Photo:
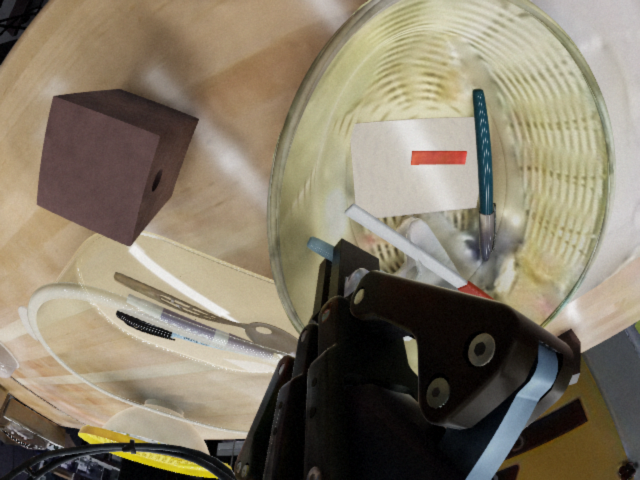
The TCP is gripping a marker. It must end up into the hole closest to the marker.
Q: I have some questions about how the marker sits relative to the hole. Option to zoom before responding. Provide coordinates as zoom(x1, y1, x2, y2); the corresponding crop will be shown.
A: zoom(130, 60, 410, 340)
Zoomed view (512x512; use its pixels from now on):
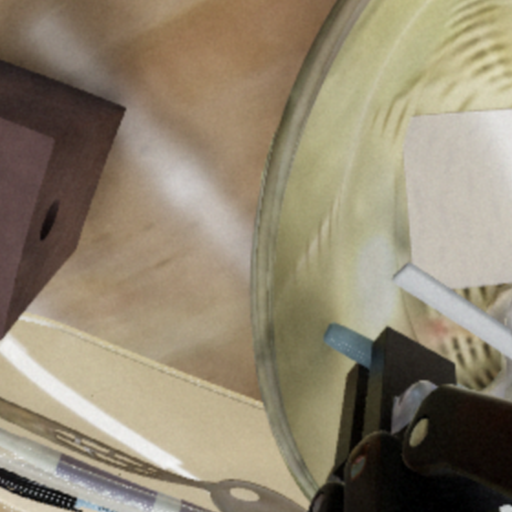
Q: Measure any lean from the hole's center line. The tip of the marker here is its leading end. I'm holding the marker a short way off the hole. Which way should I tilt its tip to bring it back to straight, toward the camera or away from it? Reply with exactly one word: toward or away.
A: toward
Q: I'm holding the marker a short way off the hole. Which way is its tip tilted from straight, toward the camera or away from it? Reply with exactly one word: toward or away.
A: away
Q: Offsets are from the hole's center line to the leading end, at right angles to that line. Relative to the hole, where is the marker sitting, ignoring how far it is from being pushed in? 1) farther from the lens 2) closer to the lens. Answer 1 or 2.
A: 1
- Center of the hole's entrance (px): (49, 219)
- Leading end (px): (326, 330)
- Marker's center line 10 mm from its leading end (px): (360, 349)
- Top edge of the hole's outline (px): (58, 198)
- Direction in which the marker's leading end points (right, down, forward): [-0.86, -0.47, -0.20]
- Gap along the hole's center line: 71.4 mm
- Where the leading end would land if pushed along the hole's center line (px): (52, 220)
